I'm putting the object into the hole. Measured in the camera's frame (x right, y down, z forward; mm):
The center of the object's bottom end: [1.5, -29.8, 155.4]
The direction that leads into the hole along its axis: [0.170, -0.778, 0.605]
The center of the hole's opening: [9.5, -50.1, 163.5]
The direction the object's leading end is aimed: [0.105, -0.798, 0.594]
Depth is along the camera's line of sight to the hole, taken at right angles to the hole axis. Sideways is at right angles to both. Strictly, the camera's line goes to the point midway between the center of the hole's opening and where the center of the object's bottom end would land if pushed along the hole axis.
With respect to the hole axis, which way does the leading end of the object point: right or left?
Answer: left
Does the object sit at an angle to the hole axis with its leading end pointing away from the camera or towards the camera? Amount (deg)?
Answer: towards, 1 deg
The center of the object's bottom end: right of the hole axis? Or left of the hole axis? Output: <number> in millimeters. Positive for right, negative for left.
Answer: -3.3
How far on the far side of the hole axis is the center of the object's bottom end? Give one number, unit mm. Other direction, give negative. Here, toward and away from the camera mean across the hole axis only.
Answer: 6.7
